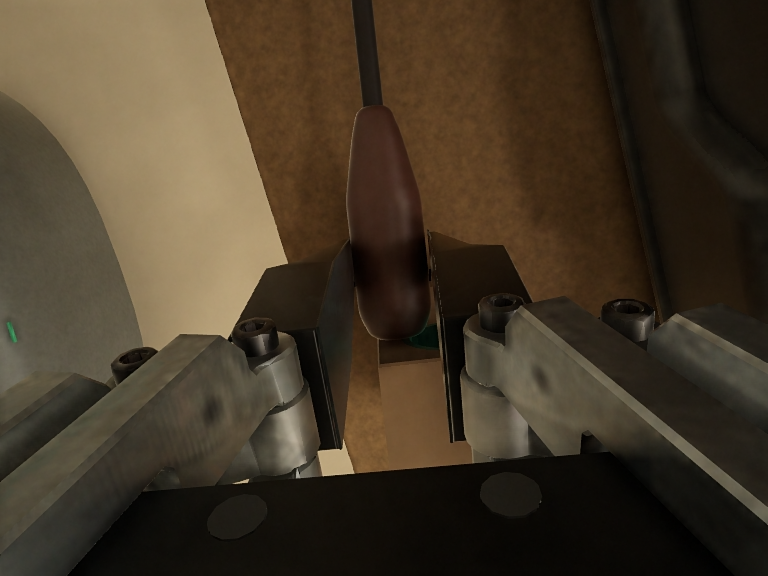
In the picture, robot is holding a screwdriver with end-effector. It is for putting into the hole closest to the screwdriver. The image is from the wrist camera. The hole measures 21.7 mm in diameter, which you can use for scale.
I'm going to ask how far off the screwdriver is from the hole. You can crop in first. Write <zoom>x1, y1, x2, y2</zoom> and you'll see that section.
<zoom>250, 110, 570, 430</zoom>
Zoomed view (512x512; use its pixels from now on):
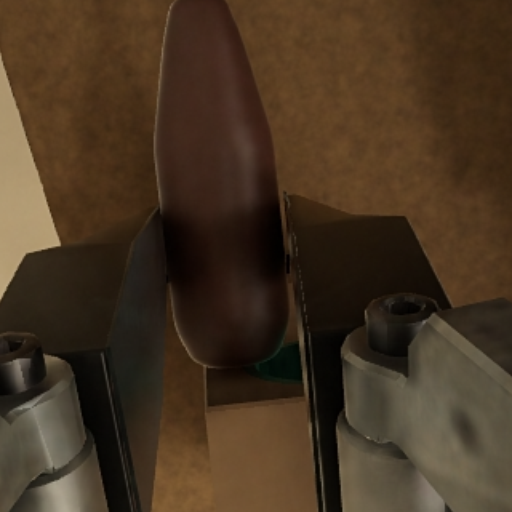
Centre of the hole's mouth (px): [330, 358]
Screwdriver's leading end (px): [236, 361]
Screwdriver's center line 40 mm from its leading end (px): [206, 82]
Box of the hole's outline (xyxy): [254, 338, 408, 380]
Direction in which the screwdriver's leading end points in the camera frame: [0.11, 0.99, 0.12]
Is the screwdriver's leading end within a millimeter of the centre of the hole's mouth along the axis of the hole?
Yes
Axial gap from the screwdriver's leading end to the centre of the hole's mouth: 0 mm
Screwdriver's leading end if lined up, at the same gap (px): [330, 354]
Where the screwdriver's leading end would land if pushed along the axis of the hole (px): [237, 364]
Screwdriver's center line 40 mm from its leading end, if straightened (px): [207, 81]
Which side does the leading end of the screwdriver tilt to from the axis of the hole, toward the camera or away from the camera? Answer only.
Toward
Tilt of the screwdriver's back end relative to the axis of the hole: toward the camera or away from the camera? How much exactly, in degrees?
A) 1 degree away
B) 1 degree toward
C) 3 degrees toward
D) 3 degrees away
D
